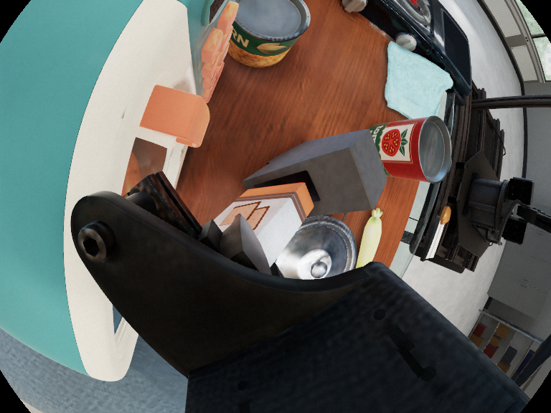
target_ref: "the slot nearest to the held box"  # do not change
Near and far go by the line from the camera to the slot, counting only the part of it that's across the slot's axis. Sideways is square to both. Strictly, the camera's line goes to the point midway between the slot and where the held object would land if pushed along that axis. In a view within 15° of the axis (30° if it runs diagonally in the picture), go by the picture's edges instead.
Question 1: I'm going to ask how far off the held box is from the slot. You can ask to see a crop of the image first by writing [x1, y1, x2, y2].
[200, 120, 340, 260]
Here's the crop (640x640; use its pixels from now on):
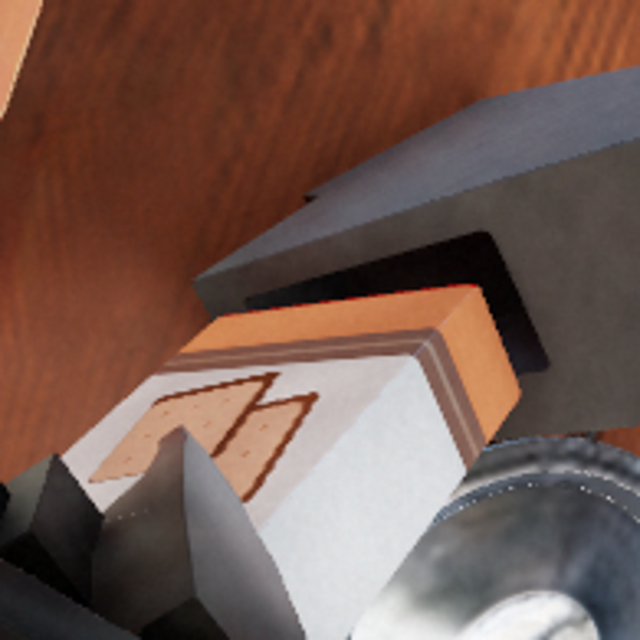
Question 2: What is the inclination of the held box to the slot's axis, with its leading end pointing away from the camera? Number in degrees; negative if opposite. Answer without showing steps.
1
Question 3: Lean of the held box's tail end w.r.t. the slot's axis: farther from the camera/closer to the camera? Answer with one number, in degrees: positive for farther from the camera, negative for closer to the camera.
-1
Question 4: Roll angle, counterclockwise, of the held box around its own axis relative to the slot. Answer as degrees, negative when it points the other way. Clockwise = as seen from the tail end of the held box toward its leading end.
-7
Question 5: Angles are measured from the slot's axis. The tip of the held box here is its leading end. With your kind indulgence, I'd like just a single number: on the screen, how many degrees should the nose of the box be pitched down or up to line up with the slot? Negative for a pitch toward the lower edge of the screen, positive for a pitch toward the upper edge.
-5°
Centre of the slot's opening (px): [381, 330]
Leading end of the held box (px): [361, 349]
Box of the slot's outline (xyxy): [241, 228, 553, 408]
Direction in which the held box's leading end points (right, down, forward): [0.52, -0.57, 0.64]
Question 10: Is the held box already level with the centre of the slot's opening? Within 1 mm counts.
No
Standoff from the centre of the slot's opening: 4.8 mm
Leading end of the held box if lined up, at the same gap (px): [362, 346]
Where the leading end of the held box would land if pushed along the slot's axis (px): [380, 333]
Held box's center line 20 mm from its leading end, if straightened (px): [272, 425]
